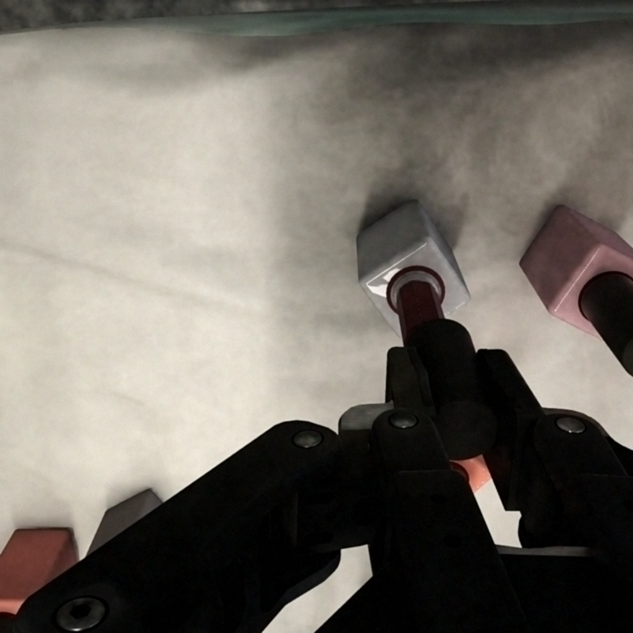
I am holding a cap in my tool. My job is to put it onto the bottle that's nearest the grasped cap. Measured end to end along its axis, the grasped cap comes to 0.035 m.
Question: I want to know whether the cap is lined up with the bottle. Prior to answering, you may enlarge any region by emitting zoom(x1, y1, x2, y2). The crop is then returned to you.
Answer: zoom(280, 280, 500, 500)
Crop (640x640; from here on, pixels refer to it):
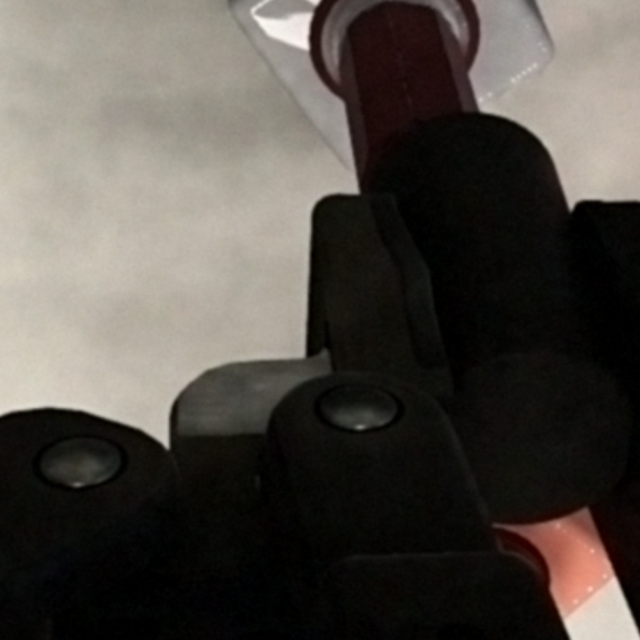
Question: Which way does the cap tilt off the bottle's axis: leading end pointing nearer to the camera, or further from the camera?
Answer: Nearer
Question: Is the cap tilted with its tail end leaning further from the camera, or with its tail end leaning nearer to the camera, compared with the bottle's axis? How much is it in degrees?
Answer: 4° further
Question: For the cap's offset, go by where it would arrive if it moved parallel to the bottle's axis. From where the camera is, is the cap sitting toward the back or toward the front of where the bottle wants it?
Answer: front
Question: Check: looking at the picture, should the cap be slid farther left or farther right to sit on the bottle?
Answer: Farther left
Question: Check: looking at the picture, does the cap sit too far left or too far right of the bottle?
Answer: Too far right
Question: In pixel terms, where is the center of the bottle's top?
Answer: [427, 179]
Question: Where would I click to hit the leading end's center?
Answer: [462, 192]
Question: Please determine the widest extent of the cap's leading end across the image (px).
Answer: 192
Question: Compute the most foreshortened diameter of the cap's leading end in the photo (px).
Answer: 158
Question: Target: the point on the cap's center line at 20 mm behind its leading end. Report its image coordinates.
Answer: [495, 325]
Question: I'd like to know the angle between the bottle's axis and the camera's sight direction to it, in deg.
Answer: 29
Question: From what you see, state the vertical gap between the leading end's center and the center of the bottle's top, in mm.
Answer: 7.2
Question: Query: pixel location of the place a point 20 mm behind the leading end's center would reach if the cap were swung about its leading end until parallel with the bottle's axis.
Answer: [493, 311]
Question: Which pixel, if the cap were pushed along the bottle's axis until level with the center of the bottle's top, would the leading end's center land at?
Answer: [452, 155]
